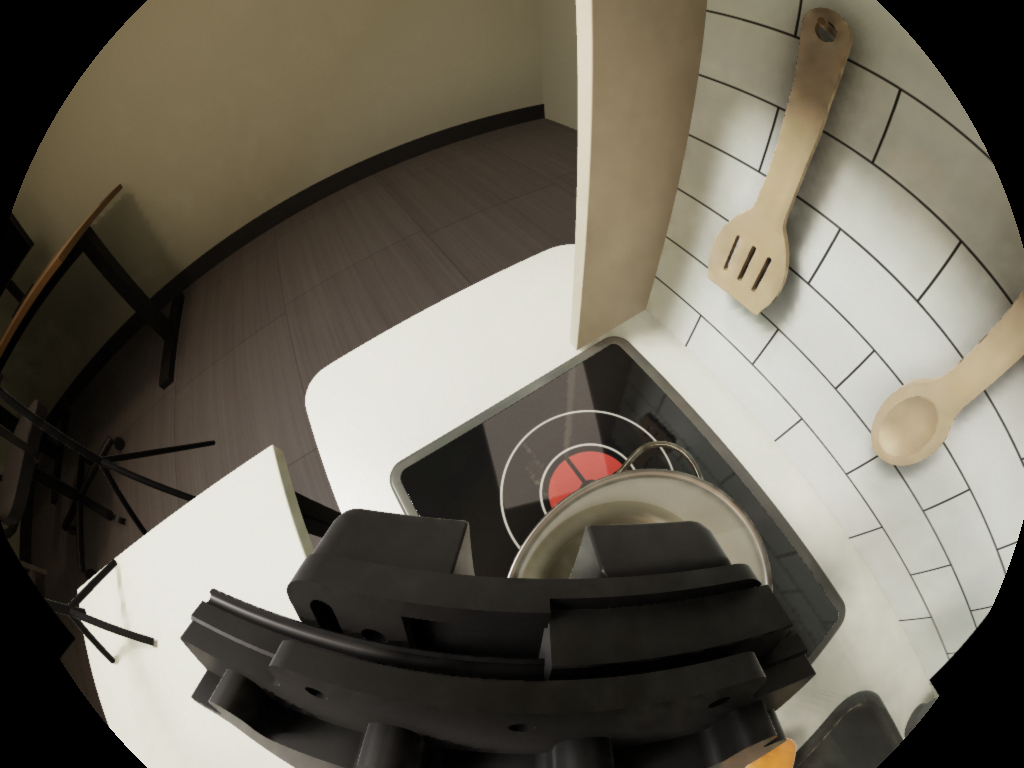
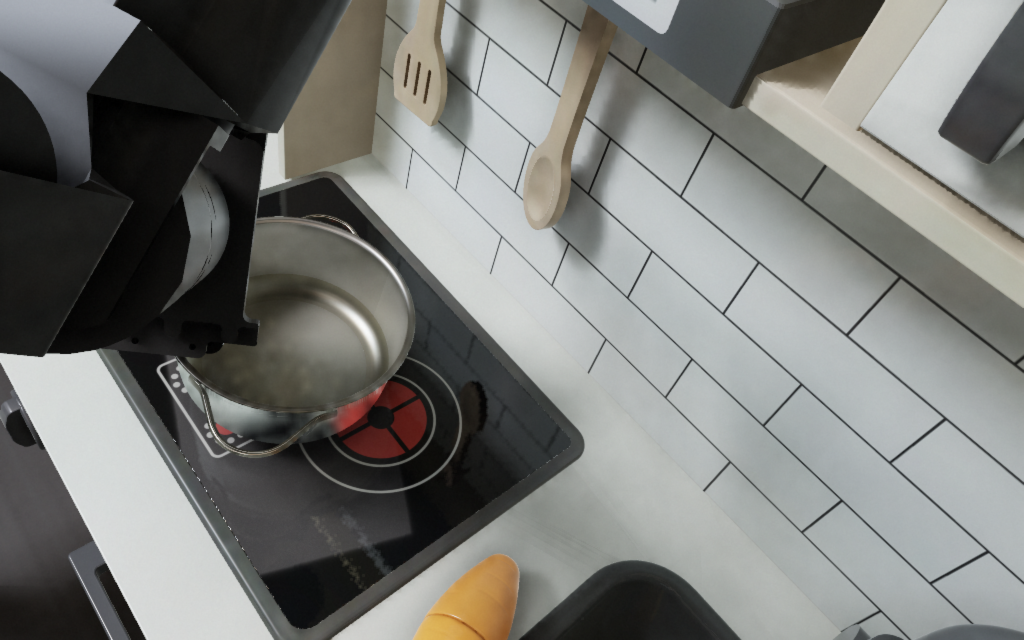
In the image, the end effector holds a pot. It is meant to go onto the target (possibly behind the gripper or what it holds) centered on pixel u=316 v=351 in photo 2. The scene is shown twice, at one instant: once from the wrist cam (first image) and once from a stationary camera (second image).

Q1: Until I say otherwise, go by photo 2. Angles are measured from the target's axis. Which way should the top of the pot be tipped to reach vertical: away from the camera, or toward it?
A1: away

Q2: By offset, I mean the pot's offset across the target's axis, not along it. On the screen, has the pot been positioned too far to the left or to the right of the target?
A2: It has been positioned too far to the left.

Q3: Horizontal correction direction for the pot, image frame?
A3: right

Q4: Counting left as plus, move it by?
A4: -15.8 mm

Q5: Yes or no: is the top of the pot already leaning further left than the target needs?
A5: no

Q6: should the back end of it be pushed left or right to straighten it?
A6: left

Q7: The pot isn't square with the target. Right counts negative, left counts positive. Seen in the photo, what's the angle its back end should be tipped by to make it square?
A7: 5°

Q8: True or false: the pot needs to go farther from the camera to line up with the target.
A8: True
